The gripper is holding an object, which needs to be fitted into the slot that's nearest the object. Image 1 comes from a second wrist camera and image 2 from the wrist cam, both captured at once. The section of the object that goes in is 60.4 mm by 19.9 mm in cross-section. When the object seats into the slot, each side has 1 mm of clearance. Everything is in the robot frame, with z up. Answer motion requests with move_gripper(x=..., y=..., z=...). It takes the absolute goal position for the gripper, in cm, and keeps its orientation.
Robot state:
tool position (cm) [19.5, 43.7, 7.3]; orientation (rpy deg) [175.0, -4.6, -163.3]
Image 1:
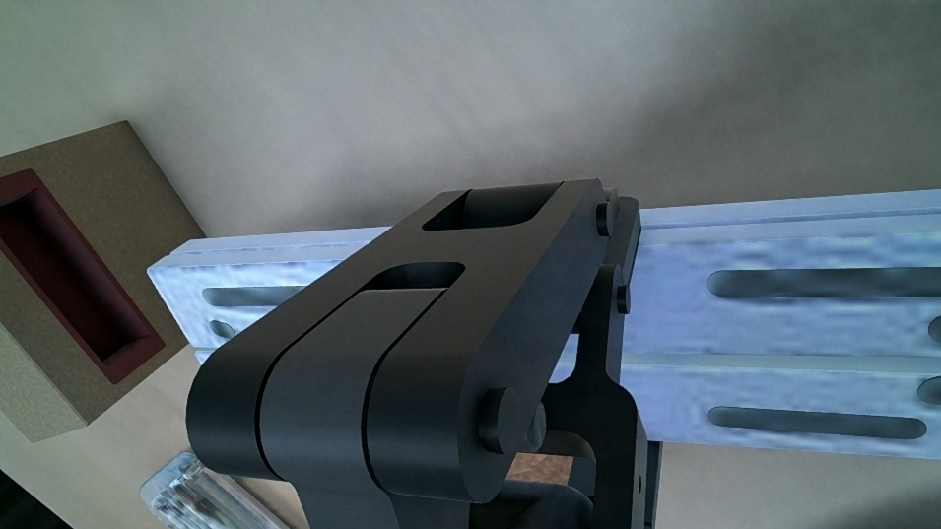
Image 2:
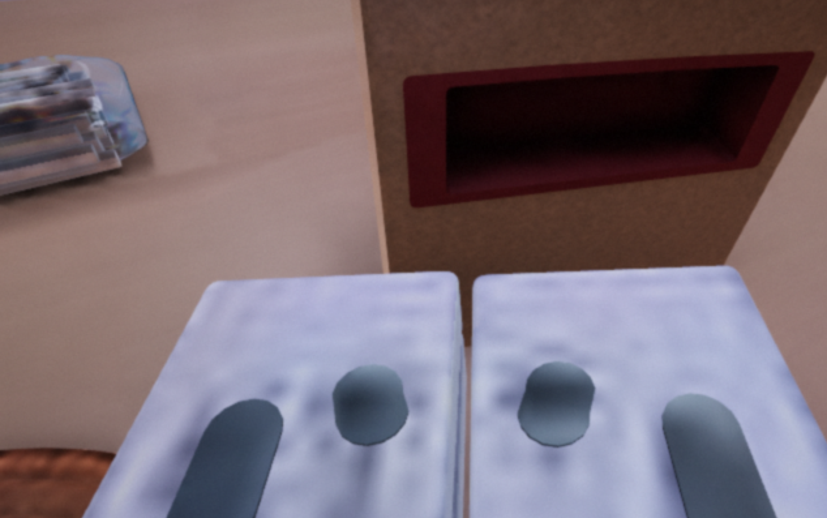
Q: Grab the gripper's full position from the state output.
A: [19.5, 43.7, 7.3]
